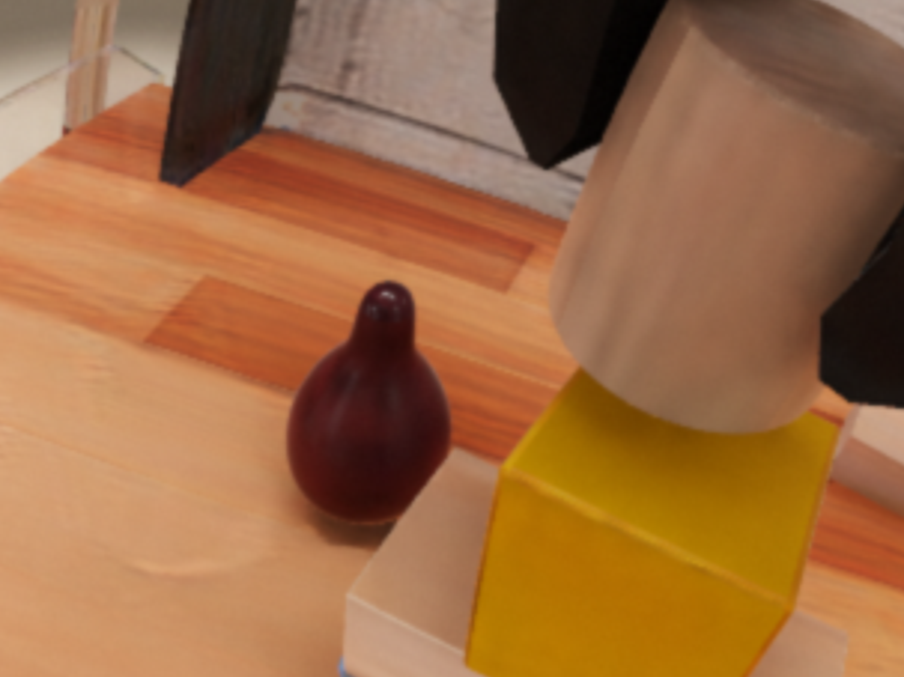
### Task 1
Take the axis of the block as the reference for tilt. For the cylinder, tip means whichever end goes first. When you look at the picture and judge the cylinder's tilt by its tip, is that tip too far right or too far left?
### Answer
The tip is too far left.
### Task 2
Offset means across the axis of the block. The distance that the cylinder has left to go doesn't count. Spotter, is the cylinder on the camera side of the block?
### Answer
No
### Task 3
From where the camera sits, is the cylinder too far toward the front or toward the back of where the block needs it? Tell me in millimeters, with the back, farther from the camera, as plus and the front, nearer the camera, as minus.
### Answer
+7.6 mm
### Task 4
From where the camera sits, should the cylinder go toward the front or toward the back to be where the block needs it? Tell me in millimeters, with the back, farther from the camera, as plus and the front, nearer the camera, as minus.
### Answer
-7.6 mm
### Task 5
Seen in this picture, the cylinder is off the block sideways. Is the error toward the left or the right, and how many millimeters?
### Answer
Toward the left, 5.4 mm
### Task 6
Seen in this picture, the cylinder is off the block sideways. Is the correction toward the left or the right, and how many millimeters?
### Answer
Toward the right, 5.4 mm
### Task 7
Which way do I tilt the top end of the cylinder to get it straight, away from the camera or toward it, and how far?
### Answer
Away from the camera, 6 degrees
